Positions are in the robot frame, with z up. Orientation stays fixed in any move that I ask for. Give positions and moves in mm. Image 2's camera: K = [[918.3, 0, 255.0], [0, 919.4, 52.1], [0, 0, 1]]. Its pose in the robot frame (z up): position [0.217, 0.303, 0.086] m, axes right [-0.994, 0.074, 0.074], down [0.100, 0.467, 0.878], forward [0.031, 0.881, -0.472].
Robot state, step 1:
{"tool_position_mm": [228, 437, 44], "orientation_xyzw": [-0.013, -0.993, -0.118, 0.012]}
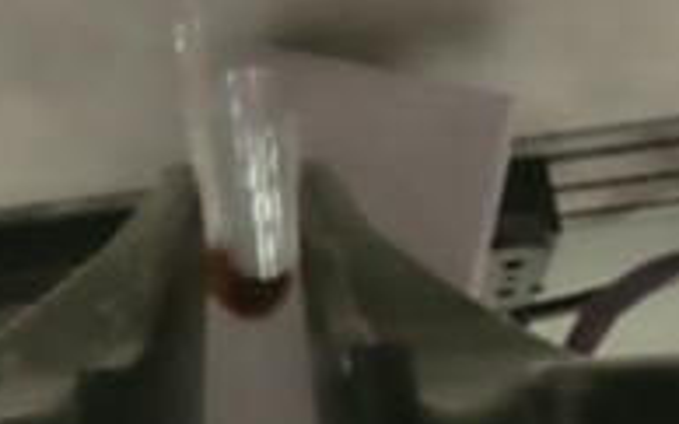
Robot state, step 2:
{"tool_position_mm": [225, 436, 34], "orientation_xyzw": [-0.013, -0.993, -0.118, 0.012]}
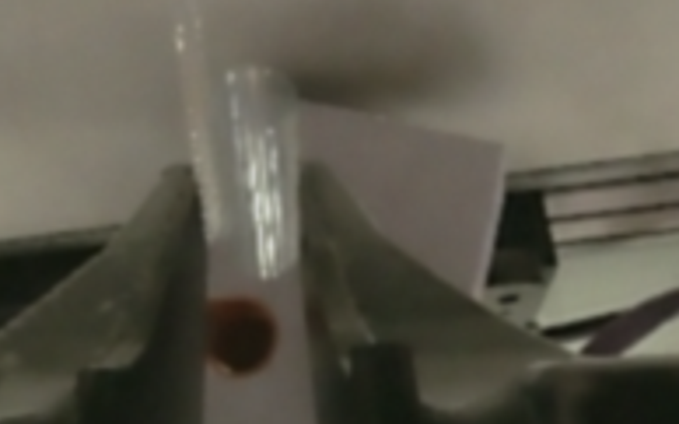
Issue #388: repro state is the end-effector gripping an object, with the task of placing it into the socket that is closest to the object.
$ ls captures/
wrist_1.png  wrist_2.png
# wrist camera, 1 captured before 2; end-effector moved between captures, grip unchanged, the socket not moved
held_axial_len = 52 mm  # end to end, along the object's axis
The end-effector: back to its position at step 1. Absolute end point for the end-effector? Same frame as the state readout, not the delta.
[228, 437, 44]

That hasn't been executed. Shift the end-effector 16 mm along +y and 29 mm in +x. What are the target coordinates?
[254, 452, 34]
